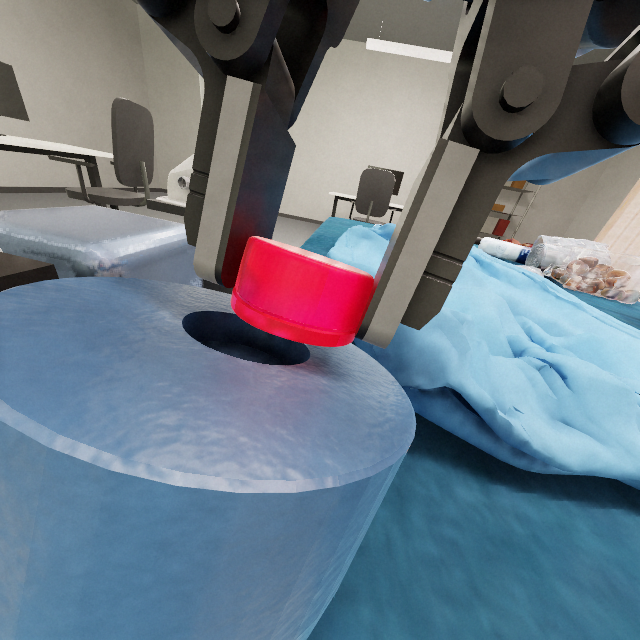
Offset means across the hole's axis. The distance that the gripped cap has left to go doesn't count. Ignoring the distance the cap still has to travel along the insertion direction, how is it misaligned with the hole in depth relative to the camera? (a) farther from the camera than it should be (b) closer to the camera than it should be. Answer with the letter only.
b
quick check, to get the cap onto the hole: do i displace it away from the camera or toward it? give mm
away from the camera, 2 mm
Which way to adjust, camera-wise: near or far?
Far.
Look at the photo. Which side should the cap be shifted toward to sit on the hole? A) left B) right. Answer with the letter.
A
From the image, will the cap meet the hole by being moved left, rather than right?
Yes
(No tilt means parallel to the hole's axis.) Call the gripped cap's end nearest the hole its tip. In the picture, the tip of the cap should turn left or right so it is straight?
left
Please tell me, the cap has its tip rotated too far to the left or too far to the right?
Too far to the right.
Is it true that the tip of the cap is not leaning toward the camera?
Yes
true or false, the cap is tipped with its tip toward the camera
false
